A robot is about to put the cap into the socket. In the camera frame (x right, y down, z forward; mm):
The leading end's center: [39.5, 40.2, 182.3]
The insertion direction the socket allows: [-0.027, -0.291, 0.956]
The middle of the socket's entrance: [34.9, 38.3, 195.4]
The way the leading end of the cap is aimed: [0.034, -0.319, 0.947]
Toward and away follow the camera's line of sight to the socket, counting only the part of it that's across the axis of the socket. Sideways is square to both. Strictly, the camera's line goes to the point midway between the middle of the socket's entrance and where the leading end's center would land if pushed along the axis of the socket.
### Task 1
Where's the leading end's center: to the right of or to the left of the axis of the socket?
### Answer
Right

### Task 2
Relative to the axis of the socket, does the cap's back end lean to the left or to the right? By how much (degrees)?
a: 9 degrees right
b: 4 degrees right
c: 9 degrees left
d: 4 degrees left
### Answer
d

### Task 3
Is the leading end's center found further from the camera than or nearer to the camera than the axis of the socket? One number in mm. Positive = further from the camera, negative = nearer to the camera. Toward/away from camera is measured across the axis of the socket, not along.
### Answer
-0.1
